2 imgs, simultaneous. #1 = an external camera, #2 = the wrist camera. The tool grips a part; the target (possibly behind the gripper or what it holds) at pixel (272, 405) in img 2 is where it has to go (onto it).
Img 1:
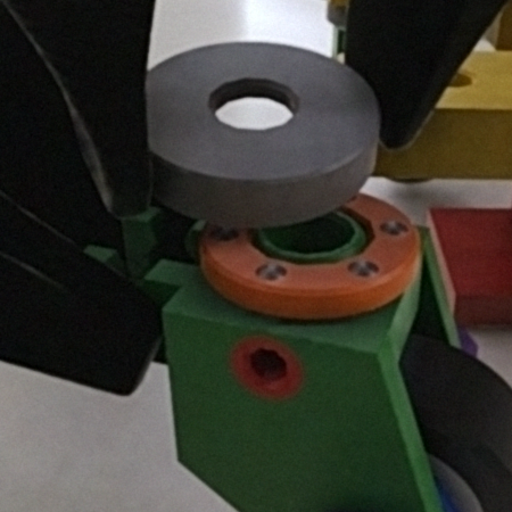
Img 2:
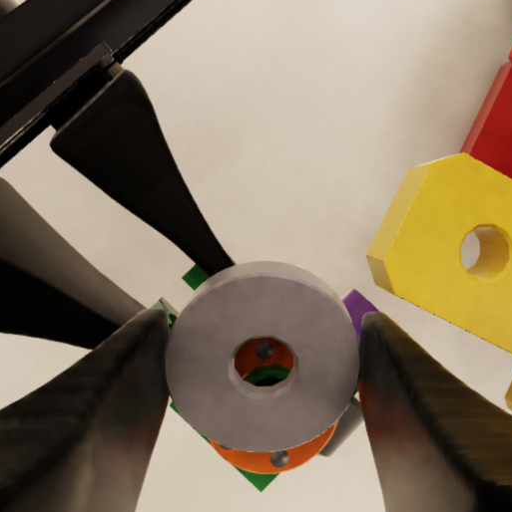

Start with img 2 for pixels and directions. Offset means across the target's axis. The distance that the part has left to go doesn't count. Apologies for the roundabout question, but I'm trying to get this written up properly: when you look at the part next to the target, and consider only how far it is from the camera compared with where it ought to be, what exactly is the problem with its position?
It's too close to the camera

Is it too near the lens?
Yes

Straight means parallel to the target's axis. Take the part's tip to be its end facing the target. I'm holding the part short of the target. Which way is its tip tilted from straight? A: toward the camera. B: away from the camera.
A

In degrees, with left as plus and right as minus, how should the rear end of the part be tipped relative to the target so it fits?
-7°

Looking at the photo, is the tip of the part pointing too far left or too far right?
It's pointing too far right.
